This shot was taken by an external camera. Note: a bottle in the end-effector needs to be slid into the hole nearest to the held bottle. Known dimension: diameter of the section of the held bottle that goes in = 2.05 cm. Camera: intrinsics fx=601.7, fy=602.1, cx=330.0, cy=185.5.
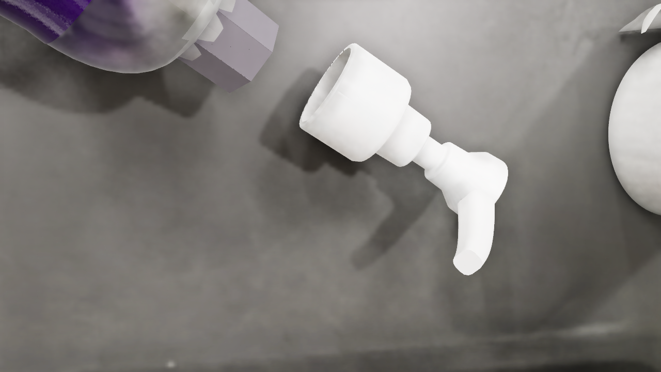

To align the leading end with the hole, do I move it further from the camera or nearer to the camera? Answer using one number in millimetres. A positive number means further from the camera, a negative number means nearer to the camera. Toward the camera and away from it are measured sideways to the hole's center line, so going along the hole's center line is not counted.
6.9
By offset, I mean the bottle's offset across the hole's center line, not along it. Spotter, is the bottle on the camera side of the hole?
Yes
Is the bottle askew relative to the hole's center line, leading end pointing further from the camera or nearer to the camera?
Further
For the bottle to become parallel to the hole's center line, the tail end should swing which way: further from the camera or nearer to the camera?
Further
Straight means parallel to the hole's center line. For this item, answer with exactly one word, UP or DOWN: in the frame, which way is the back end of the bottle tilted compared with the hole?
UP
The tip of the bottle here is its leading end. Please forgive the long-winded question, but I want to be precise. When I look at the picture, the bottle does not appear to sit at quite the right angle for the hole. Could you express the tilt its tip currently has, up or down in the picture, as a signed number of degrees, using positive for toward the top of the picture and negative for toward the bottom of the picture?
-3°
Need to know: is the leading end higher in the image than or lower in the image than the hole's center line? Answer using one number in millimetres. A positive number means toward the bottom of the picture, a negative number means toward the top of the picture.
4.5
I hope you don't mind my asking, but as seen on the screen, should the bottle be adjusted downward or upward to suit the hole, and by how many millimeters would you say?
Upward, 4.5 mm
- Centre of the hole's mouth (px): (325, 84)
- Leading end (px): (249, 55)
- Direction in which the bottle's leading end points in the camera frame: [0.69, 0.43, 0.58]
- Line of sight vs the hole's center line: 81°
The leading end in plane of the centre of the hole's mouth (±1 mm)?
No
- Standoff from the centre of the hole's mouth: 21.5 mm
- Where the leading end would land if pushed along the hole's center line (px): (320, 101)
